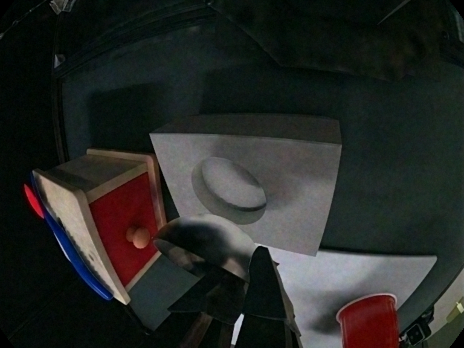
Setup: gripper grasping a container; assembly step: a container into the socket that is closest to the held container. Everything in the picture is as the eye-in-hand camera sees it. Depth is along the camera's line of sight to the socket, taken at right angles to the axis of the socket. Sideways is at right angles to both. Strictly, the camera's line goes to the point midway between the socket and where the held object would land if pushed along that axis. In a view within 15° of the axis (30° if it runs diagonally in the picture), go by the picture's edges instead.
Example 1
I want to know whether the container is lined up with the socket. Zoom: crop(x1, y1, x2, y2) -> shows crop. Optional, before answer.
crop(180, 128, 400, 348)
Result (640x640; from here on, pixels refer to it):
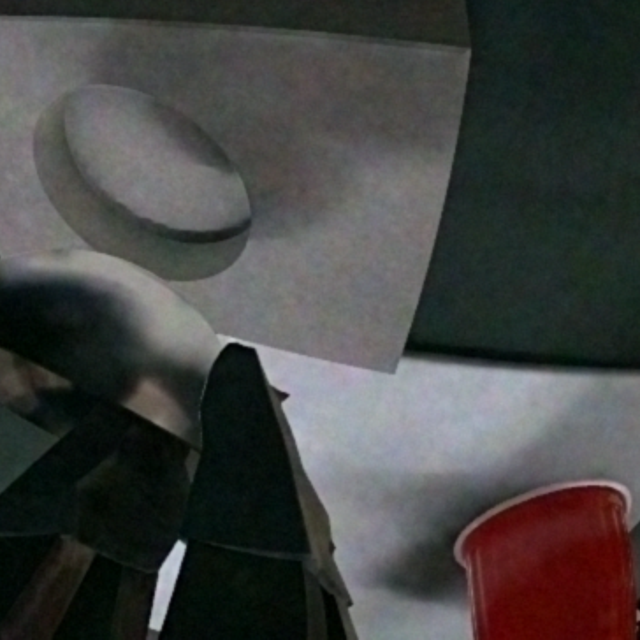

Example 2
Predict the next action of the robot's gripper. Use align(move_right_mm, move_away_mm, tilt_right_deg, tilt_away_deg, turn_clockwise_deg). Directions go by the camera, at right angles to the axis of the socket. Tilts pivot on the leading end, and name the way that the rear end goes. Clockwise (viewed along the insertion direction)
align(-10.2, 12.4, -6, -8, 0)

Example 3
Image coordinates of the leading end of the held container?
[127, 297]

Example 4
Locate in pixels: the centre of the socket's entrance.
[133, 193]

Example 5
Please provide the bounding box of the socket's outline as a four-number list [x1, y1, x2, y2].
[32, 84, 251, 280]

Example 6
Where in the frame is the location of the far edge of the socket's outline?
[96, 251]

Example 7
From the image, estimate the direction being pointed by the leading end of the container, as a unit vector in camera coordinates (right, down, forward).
[0.39, -0.67, 0.63]

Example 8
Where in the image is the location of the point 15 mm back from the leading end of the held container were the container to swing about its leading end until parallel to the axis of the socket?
[80, 367]
